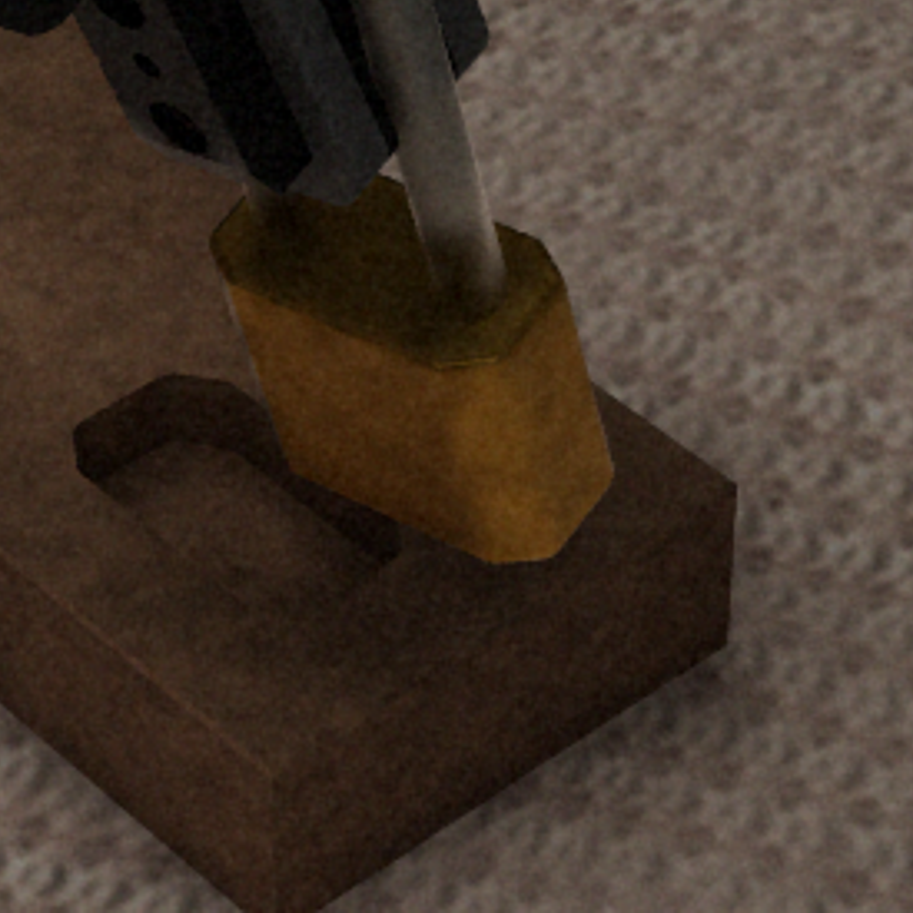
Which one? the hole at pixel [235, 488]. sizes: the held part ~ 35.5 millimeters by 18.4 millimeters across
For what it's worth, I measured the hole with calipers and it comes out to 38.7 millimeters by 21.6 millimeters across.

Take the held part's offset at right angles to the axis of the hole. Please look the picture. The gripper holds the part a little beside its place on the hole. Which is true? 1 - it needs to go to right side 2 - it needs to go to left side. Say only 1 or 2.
2
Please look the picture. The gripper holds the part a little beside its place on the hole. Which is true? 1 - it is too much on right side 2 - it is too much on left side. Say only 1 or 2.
1
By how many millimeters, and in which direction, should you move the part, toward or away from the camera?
17.2 mm away from the camera
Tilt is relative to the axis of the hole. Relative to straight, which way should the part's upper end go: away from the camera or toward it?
Its upper end should go away from the camera.
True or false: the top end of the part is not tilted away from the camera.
True
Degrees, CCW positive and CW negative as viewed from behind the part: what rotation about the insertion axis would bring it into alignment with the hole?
-12°
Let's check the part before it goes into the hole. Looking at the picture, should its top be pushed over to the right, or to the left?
Right
